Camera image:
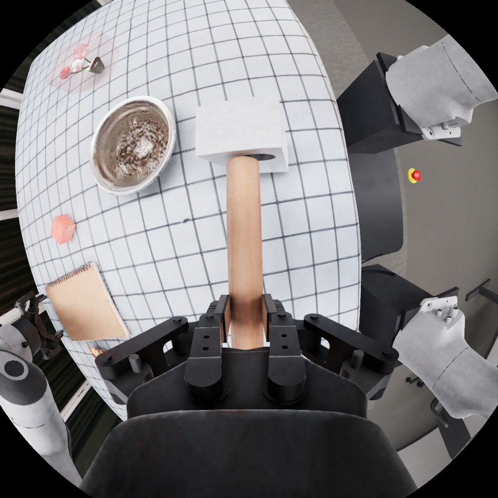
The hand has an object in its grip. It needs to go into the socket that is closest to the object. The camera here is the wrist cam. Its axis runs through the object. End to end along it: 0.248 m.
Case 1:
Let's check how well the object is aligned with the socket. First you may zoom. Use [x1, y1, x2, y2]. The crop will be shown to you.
[160, 140, 300, 280]
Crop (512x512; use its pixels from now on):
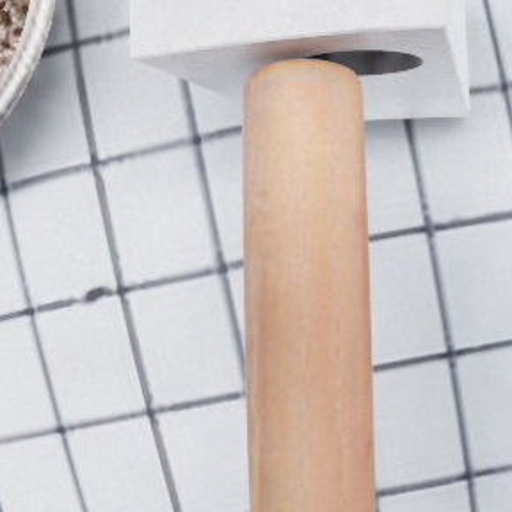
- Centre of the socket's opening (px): (357, 64)
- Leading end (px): (301, 76)
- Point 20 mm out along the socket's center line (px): (360, 147)
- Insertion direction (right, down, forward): [-0.03, -0.97, -0.23]
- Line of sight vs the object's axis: 65°
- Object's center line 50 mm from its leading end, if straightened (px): (309, 291)
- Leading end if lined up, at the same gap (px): (358, 76)
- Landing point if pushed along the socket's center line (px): (301, 63)

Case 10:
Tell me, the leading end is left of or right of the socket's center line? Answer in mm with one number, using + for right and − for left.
-13.0

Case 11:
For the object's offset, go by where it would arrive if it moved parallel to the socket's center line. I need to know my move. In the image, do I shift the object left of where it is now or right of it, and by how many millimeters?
Right of it, 13.0 mm

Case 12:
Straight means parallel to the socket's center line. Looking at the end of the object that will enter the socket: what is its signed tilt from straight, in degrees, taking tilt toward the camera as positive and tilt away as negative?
-13°

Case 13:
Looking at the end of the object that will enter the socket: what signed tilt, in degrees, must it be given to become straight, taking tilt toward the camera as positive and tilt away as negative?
13°

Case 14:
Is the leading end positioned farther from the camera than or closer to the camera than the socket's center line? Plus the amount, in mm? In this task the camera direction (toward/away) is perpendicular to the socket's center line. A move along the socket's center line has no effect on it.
Closer, 2.3 mm
